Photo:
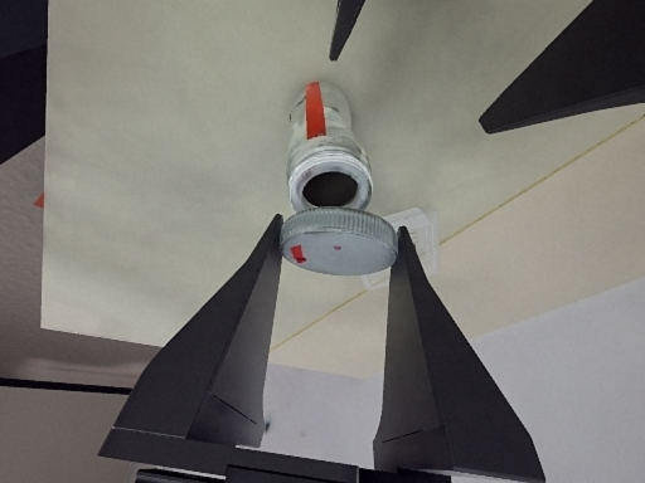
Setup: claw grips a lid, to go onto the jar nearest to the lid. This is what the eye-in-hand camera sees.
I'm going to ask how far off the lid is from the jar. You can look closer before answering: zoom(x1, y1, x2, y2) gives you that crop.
zoom(290, 120, 470, 300)
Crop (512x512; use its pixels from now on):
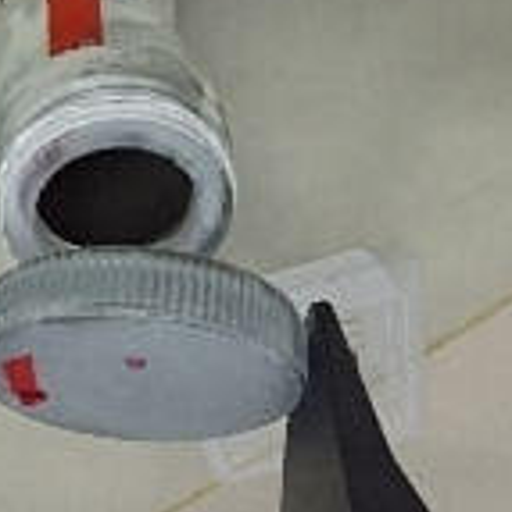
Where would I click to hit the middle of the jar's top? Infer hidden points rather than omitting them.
(117, 221)
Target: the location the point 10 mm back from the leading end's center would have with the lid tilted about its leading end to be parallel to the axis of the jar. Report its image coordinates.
(145, 379)
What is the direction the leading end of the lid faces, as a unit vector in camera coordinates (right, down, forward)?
[0.10, -0.90, 0.43]
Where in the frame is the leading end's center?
(138, 332)
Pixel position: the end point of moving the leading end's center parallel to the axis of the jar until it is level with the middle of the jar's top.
(121, 222)
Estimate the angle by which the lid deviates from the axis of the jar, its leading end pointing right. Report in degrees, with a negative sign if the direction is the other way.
+12
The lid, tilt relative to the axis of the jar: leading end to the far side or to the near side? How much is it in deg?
near side, 16 degrees
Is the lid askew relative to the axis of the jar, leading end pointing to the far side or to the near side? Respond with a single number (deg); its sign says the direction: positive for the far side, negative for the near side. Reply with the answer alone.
-16
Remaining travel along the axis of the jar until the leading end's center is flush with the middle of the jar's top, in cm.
2.91 cm
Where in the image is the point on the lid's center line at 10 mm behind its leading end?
(133, 388)
